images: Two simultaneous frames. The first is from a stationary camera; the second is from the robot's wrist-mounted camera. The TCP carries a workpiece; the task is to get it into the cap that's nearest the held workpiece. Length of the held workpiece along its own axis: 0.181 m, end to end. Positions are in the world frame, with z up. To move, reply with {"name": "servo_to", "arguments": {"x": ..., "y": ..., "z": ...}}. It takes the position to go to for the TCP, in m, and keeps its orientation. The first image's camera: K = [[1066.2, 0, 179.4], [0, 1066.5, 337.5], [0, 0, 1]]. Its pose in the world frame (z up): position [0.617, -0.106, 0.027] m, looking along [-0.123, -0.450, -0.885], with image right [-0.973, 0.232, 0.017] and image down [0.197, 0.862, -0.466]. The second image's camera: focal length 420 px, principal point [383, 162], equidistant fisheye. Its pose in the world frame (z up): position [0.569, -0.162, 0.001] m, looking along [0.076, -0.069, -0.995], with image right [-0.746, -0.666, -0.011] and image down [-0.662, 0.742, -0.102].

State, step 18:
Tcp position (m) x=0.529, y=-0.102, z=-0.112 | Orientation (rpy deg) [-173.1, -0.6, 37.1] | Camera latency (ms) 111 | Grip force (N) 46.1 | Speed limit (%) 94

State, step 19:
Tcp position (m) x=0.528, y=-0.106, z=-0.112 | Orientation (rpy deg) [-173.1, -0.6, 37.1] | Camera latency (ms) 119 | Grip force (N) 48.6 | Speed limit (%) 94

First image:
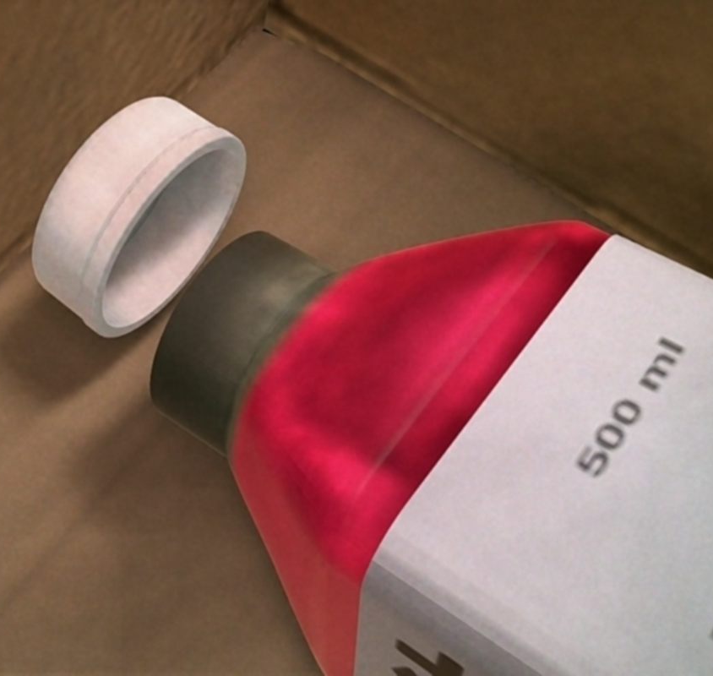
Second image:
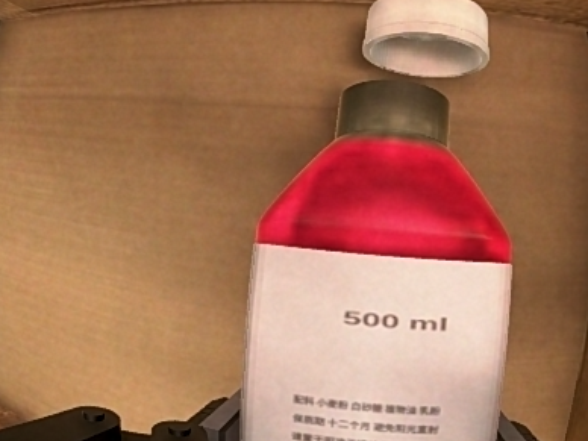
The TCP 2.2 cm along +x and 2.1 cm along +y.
{"name": "servo_to", "arguments": {"x": 0.550, "y": -0.085, "z": -0.112}}

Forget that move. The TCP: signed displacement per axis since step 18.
x=-0.001, y=-0.004, z=0.000
